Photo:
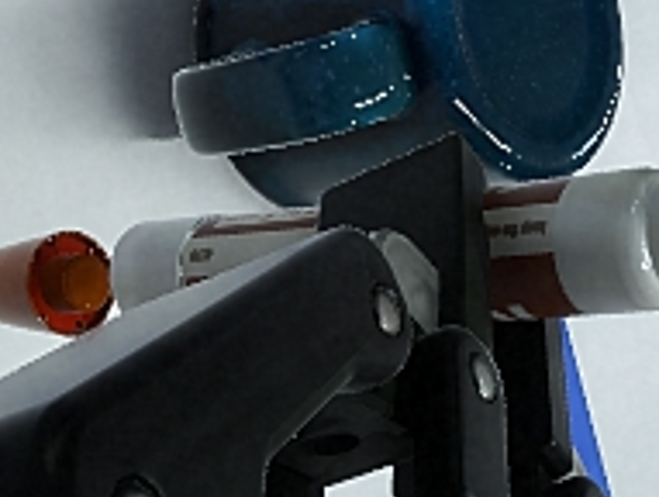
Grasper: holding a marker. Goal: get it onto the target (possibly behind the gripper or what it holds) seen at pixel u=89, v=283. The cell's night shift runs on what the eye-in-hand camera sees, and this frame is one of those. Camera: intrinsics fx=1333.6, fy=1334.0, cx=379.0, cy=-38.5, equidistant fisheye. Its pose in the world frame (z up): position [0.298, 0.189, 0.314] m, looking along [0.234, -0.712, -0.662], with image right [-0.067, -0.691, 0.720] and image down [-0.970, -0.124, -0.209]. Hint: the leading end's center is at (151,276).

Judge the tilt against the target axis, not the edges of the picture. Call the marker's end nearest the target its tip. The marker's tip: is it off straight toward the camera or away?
Toward, by 4°.
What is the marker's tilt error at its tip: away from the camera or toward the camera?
The tip is off by 4° toward the camera.
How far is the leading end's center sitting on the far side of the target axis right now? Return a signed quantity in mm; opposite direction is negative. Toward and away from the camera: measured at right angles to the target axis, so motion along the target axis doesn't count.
-0.4
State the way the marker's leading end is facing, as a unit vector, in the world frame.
[0.00, 0.08, -1.00]
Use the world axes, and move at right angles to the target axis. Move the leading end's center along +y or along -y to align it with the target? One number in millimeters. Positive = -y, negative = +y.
0.4
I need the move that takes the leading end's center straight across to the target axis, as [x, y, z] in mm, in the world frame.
[-0.7, -0.4, 0.0]
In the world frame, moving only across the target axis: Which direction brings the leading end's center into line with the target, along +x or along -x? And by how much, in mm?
0.7 mm -x
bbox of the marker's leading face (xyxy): [108, 220, 192, 331]
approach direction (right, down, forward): [-0.72, 0.21, 0.66]
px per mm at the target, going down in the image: 5.8
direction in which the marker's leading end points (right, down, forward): [-0.77, 0.20, 0.61]
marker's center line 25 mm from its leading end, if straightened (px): (252,270)
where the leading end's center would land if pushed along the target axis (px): (87,279)
